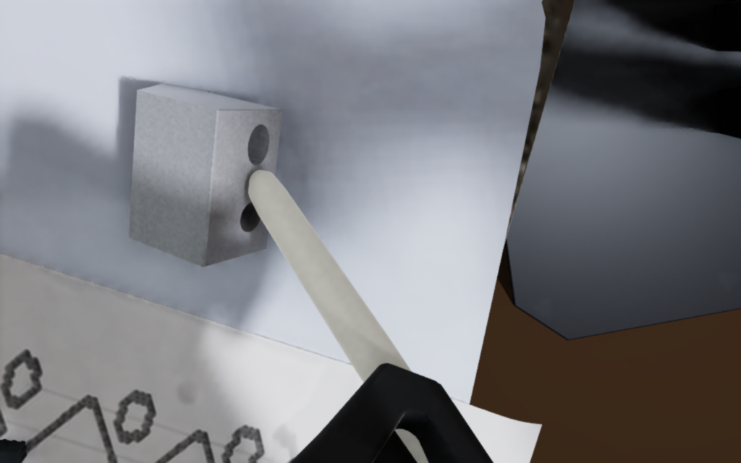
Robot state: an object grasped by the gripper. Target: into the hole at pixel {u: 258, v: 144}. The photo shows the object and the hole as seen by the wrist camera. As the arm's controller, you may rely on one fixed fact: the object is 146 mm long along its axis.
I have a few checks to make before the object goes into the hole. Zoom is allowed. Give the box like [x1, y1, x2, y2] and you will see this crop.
[200, 70, 420, 290]
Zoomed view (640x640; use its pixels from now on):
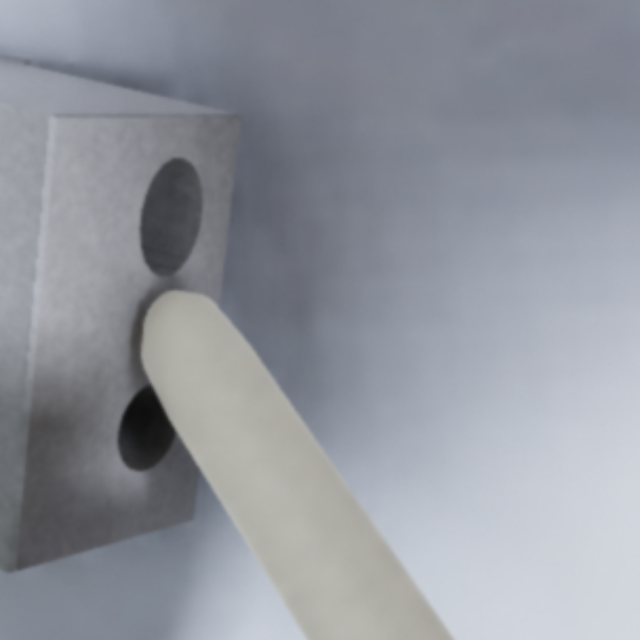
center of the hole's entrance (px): [171, 217]
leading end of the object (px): [166, 317]
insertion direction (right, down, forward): [-0.85, -0.27, 0.45]
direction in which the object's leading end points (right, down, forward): [-0.47, -0.59, 0.65]
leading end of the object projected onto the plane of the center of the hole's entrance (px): [151, 313]
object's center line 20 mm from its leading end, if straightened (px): [317, 362]

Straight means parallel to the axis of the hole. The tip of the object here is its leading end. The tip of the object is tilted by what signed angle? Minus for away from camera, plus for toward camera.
-21°

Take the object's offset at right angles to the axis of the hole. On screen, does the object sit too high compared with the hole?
No

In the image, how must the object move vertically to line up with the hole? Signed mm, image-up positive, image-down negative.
+10.5 mm

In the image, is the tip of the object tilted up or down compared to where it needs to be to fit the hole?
up

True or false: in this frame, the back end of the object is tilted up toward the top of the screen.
False

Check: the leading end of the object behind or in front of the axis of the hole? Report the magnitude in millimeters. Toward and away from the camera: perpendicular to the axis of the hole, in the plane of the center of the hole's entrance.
1.0 mm behind
